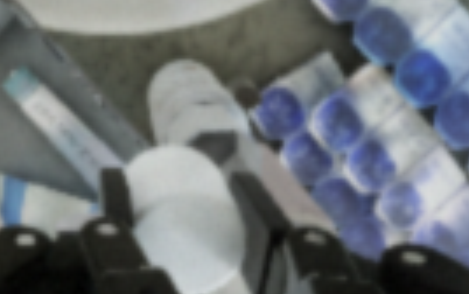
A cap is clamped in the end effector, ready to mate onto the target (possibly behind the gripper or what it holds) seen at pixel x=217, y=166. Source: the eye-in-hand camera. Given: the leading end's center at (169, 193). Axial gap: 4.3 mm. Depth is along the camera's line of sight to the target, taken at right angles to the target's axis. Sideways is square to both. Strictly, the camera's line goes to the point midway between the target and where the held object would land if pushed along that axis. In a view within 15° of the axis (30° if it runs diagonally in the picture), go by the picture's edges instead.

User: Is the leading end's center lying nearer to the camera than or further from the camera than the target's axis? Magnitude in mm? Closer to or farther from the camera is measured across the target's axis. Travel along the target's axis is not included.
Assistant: further, 2 mm
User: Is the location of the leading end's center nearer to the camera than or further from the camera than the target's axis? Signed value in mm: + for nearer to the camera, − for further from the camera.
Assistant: -2
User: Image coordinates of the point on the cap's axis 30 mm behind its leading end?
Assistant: (183, 239)
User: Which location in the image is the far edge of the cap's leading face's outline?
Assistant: (185, 236)
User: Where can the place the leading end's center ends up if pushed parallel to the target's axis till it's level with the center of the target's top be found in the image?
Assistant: (167, 188)
